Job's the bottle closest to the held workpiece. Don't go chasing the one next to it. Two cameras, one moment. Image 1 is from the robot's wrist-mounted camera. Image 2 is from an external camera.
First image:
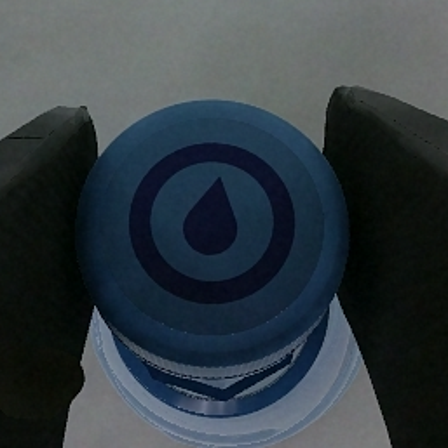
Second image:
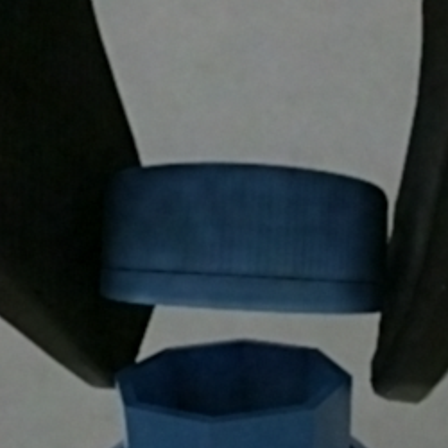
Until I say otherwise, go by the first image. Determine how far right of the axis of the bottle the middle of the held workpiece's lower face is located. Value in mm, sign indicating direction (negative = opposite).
0.3
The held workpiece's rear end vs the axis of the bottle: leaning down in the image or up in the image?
up
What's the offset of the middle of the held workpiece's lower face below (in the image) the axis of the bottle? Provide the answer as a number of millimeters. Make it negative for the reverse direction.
-6.1
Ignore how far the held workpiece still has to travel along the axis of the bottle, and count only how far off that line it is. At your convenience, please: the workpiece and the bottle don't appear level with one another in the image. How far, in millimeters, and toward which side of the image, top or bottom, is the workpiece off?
Toward the top, 6.1 mm
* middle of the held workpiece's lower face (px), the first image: [211, 249]
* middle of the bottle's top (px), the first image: [212, 299]
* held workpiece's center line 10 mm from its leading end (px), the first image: [211, 227]
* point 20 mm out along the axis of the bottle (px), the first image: [201, 300]
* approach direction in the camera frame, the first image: [0.07, 0.26, 0.96]
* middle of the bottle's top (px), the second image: [229, 372]
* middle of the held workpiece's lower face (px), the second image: [242, 298]
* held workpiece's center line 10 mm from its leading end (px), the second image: [246, 208]
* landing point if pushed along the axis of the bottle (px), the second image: [245, 354]
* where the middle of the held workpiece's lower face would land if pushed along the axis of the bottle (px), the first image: [214, 251]
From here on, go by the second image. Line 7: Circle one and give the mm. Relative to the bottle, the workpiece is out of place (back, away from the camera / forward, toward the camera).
Back, away from the camera, 5.9 mm
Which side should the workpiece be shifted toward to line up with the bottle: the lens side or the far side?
the lens side
